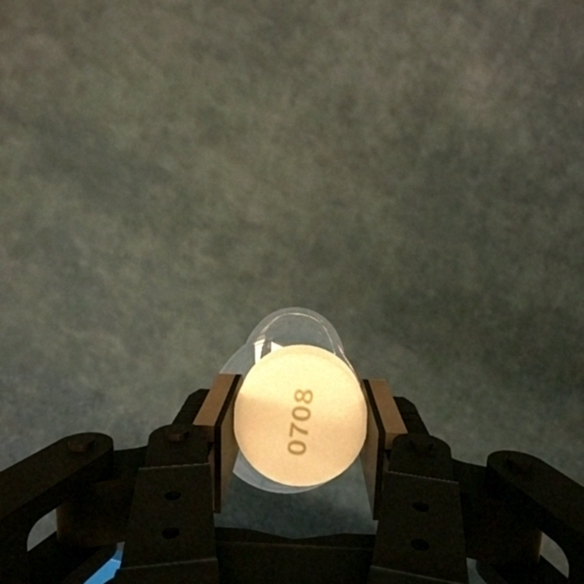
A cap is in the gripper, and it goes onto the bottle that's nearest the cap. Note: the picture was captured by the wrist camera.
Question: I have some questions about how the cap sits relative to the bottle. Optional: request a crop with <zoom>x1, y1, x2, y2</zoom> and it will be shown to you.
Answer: <zoom>170, 270, 460, 560</zoom>
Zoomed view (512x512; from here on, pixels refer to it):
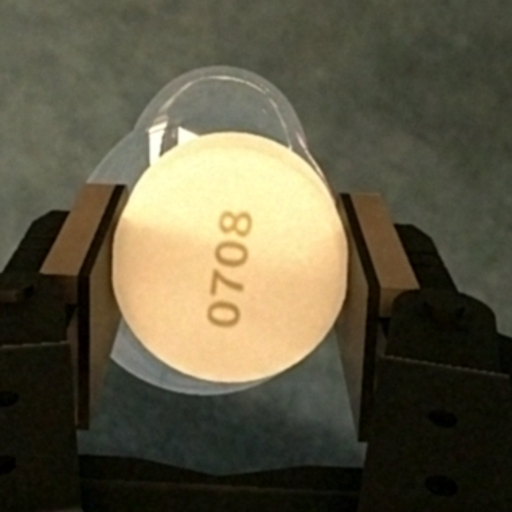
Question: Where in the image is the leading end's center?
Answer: (230, 237)
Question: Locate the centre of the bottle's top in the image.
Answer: (196, 310)
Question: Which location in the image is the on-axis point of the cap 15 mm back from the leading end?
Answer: (229, 266)
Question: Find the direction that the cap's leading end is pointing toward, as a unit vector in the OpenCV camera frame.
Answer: [0.03, -0.07, 1.00]
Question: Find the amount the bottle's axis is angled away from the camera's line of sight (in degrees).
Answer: 20°
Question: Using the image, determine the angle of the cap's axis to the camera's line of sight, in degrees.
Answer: 16°
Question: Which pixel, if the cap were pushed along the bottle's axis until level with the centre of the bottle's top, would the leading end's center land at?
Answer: (231, 225)
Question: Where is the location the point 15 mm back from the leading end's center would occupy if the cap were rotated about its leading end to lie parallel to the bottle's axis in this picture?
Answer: (229, 263)
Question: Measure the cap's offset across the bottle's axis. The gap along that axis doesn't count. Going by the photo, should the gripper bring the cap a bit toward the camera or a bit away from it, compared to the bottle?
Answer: A bit away from the camera, 15.7 mm.
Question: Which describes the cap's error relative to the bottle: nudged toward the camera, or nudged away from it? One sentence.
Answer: It's nudged toward the camera.
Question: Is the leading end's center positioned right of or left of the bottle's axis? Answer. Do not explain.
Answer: right
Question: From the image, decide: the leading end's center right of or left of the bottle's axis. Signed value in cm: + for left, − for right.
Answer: -0.44
